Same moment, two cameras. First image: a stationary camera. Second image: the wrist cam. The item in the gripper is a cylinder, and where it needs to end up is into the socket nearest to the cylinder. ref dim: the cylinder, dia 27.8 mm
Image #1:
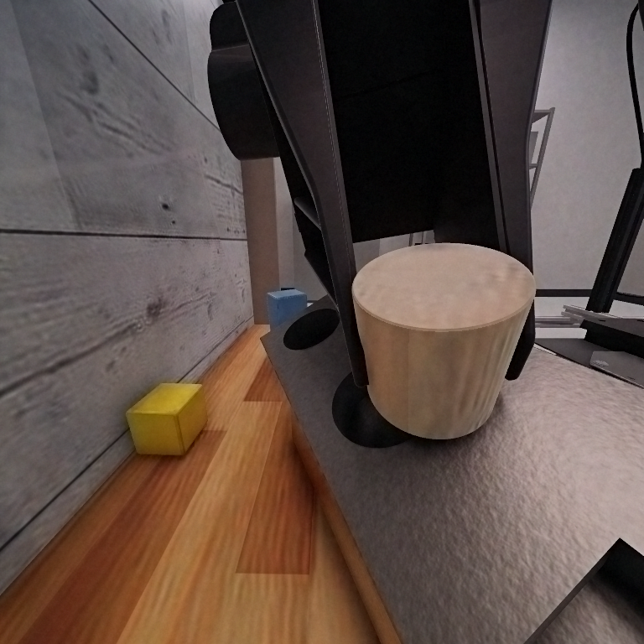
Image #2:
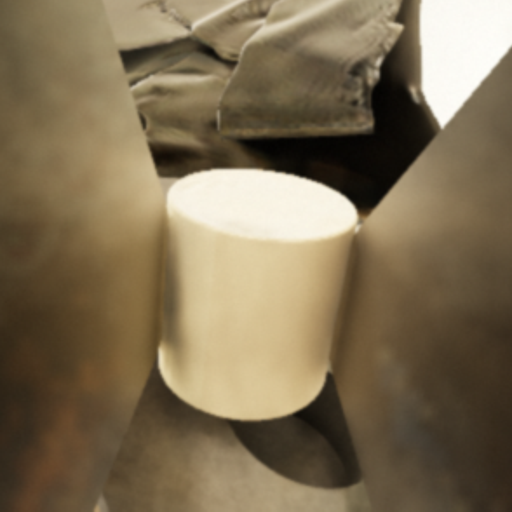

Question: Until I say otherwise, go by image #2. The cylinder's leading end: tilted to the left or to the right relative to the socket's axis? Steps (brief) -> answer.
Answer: Leading end at (242, 362)
20 mm back along its center line: (256, 256)
If it were straight, that would be at (284, 265)
The difference has a component of 29.0 px to the left
At about 6.53 px/mm, that's 29.0 / 6.53 = 4.4 mm
Its back end leans asin(4.4 / 20) = 13° that way, so its leading end points to the right
Answer: Right

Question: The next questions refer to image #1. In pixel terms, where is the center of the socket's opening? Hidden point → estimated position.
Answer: (379, 396)

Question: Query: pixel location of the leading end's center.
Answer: (425, 383)

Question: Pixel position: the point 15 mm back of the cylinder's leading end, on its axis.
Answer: (428, 338)

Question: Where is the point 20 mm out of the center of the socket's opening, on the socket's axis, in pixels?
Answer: (354, 344)

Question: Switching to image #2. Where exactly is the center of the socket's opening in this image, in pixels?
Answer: (303, 414)

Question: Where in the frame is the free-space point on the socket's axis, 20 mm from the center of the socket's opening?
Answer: (349, 324)

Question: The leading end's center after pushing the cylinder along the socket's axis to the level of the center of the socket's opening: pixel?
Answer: (233, 384)

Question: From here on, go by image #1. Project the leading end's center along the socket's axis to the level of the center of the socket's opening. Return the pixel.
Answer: (429, 396)

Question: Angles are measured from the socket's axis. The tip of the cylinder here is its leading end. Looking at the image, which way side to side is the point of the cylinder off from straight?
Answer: Left

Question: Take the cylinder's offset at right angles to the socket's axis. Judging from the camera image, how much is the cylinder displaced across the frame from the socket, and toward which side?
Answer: 12.1 mm toward the right

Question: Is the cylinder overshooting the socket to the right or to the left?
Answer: right
